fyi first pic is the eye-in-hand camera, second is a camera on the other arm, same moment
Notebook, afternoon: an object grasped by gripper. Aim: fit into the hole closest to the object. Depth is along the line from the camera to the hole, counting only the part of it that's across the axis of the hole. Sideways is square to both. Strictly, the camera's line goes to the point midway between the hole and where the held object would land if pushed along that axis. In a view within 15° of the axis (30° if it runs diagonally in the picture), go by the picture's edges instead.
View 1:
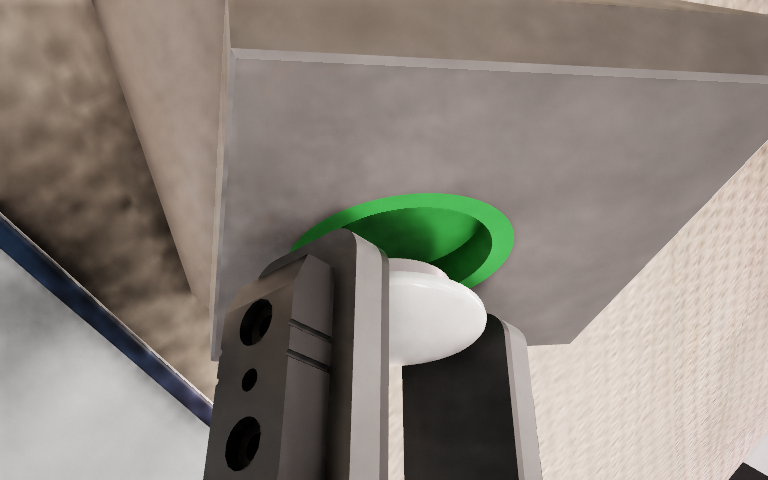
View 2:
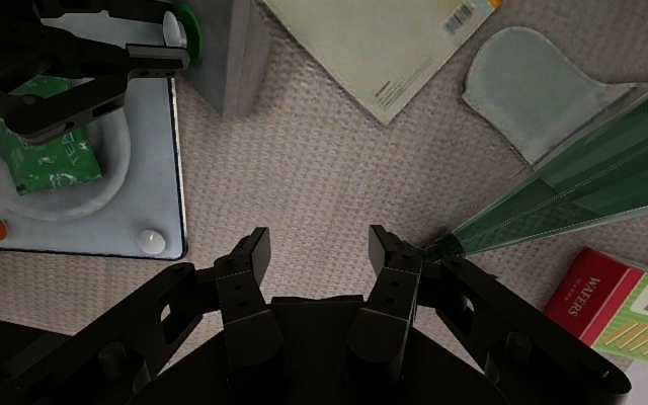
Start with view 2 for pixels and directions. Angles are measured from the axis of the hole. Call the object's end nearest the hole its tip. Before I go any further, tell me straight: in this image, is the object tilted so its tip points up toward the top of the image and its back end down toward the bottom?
No

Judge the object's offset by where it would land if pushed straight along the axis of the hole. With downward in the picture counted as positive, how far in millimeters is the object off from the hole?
+1.1 mm

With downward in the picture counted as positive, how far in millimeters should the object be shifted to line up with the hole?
-1.1 mm

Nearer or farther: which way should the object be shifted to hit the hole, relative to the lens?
Nearer

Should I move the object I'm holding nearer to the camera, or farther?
I should move it nearer.

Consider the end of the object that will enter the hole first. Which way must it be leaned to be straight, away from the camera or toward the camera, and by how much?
Away from the camera, 7°

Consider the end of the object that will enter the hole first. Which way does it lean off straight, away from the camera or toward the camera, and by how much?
Toward the camera, 7°

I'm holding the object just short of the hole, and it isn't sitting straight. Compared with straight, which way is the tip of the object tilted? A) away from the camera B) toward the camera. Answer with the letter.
B
